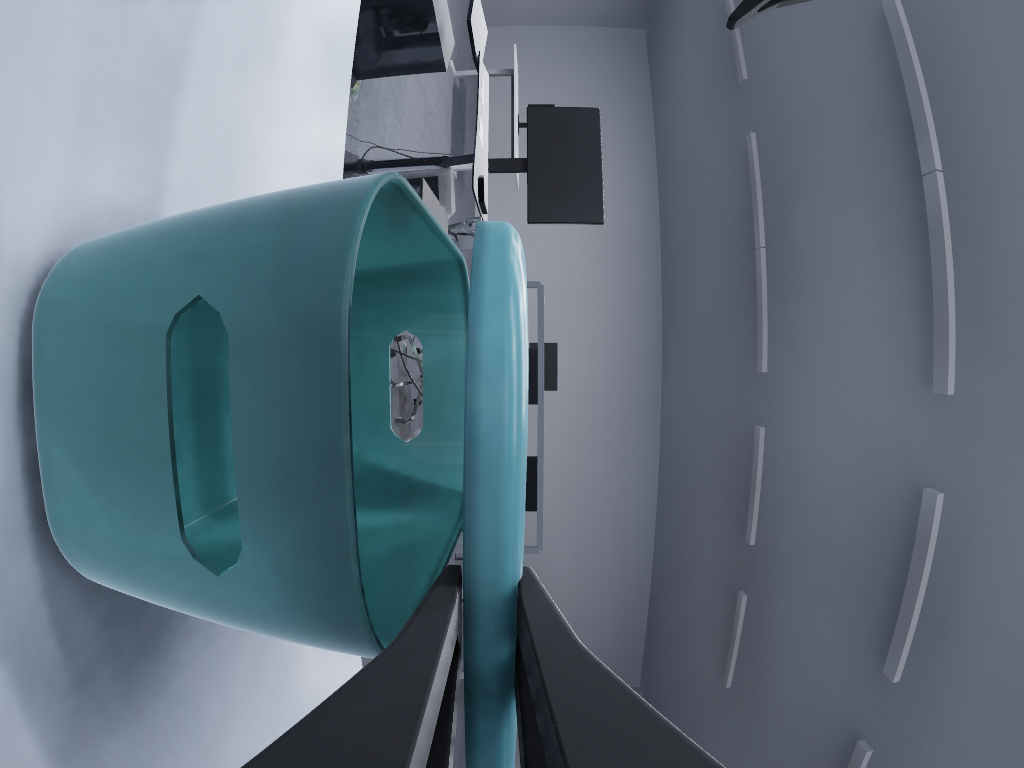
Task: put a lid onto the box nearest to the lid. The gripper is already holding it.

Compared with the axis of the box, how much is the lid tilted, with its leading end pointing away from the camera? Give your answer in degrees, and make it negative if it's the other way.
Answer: -5
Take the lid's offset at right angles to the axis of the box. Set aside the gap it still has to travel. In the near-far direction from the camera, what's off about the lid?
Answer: It's too near the camera.
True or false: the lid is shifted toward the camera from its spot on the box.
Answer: True
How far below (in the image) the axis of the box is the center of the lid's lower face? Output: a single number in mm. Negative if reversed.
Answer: 33
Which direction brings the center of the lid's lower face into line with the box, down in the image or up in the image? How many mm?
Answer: 33 mm up
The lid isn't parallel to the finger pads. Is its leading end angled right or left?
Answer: Left
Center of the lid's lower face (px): (478, 476)
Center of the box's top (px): (441, 403)
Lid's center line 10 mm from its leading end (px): (501, 477)
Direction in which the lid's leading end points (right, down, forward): [-1.00, -0.02, -0.04]
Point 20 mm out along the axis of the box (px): (483, 403)
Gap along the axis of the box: 20 mm
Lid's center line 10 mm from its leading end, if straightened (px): (501, 477)
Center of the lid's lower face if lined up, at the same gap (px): (484, 403)
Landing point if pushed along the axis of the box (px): (430, 475)
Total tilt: 5 degrees
